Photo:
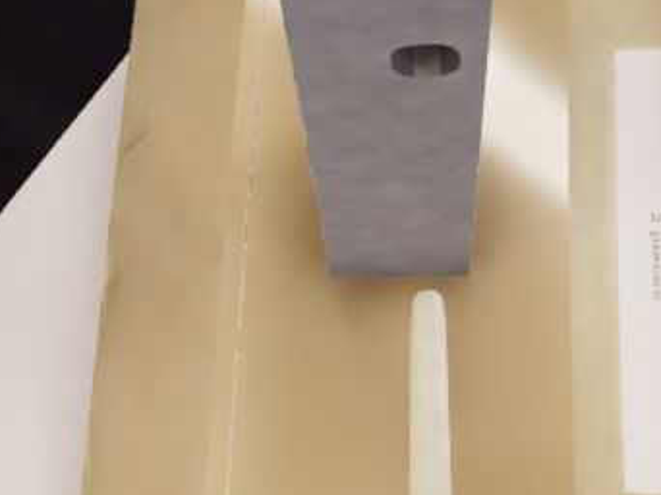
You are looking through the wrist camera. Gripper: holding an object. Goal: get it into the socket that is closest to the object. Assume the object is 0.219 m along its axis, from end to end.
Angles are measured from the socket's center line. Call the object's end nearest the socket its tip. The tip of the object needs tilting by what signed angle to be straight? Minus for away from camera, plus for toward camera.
+15°
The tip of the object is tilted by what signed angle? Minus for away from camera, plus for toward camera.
-15°
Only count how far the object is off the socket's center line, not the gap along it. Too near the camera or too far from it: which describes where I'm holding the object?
Too near the camera.
